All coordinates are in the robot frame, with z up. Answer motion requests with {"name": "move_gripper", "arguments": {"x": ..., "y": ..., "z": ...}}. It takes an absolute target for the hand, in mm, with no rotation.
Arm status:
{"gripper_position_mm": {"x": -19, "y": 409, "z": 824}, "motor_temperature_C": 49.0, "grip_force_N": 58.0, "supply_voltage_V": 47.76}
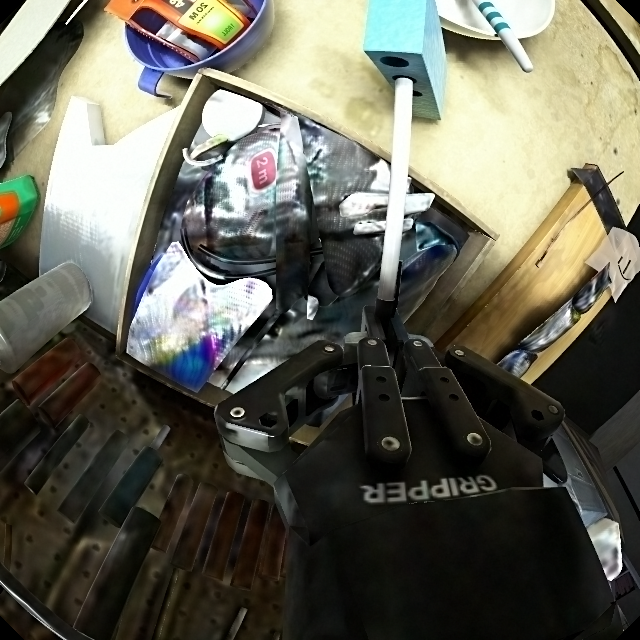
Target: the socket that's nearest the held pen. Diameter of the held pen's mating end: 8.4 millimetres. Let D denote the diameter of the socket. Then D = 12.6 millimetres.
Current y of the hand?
409 mm

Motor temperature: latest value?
49.0 C
